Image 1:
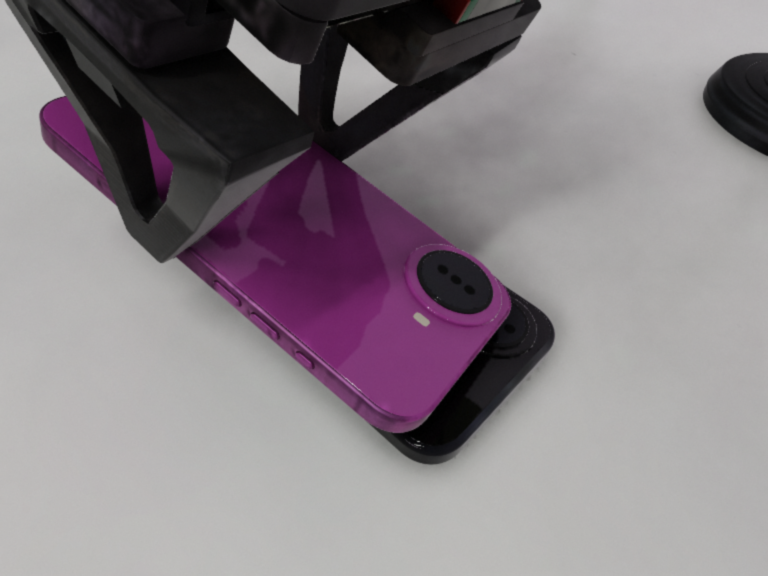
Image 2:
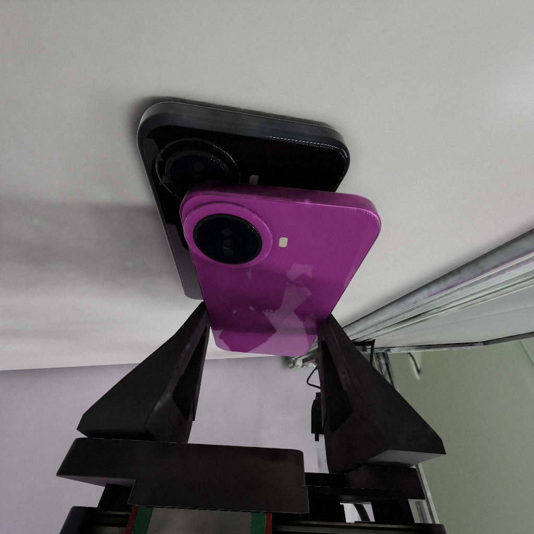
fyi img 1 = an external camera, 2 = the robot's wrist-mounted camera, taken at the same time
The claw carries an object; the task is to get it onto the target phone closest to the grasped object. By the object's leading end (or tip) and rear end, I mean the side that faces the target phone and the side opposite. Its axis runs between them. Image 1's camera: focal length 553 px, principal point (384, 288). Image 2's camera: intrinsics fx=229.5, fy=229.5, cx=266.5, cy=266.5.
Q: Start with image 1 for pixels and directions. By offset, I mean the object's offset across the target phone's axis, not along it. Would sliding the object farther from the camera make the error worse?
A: No

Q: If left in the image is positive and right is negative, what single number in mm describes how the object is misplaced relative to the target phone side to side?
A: +20.4 mm

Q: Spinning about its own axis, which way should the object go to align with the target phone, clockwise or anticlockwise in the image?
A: It should go clockwise.

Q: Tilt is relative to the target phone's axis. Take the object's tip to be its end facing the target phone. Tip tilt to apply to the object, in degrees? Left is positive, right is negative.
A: -14°

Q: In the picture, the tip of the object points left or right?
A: left
